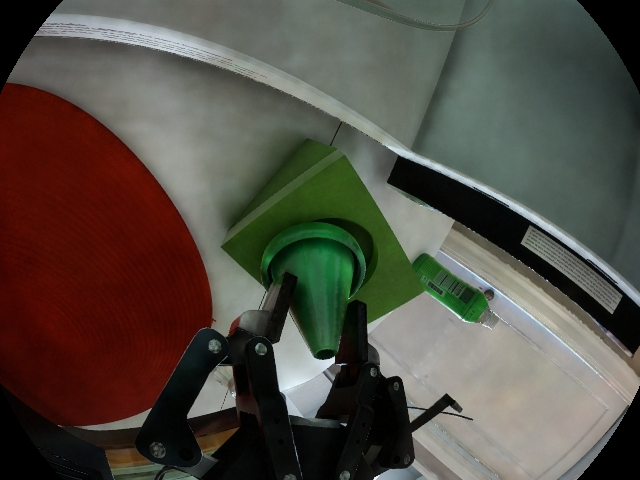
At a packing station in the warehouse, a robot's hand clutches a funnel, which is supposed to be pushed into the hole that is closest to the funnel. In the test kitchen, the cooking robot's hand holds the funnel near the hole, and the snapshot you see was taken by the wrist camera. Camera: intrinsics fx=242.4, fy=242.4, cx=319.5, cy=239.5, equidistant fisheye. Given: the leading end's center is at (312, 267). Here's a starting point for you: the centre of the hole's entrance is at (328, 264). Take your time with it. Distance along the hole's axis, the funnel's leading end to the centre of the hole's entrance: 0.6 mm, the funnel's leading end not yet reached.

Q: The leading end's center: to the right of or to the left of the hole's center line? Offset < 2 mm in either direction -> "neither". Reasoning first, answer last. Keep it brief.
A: Leading end at (312, 267), hole at (328, 264)
Gap along the axis ≈ 0.6 mm
Pushed straight in, it lands at (312, 266)
Its miss has a component of 16.3 px to the left
Scale that way ≈ 1.45 px/mm
Offset = 16.3 / 1.45 = 11.2 mm
Answer: left

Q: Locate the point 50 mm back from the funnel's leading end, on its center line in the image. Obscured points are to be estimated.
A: (321, 324)

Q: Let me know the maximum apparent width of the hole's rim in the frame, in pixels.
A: 102 px

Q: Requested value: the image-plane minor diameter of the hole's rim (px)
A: 82 px

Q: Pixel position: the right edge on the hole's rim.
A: (378, 255)

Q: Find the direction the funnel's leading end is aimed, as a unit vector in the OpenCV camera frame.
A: [-0.11, -0.51, 0.85]

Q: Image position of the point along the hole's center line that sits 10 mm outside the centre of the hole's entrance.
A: (330, 273)
